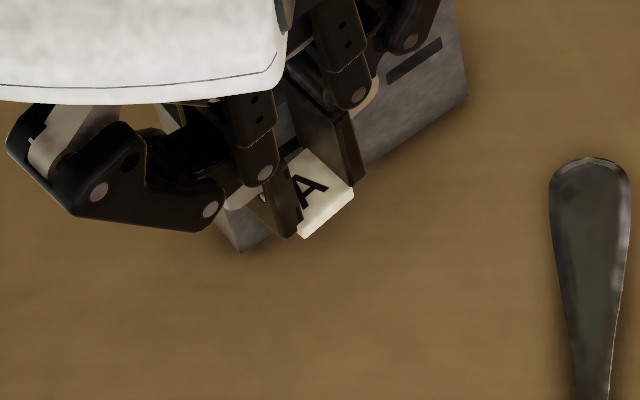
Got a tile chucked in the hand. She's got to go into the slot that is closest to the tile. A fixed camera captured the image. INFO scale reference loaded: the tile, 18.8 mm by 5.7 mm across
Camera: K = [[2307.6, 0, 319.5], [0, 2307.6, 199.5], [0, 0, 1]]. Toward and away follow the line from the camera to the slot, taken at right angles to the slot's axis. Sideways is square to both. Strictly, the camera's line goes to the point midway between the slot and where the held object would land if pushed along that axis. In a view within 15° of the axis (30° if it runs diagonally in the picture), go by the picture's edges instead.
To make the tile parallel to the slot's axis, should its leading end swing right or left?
right
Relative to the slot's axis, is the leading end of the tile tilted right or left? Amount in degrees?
left, 6 degrees
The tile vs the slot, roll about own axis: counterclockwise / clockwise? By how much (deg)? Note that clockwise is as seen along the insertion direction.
0 degrees
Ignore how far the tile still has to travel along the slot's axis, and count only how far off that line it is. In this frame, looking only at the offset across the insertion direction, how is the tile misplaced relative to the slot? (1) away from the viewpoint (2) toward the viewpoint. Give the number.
2
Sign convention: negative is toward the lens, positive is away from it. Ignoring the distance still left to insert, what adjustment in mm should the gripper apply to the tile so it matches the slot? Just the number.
4
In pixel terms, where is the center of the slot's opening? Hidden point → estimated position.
(296, 142)
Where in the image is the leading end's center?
(283, 172)
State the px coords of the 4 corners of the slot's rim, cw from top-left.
(265, 156), (322, 117), (326, 128), (269, 167)
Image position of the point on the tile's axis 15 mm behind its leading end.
(319, 205)
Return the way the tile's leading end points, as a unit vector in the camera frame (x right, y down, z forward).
[-0.66, -0.60, 0.45]
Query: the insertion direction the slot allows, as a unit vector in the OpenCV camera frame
[-0.57, -0.67, 0.48]
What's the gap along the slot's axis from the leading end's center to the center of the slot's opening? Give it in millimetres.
7 mm
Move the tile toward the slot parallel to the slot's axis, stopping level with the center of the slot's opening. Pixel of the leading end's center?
(269, 155)
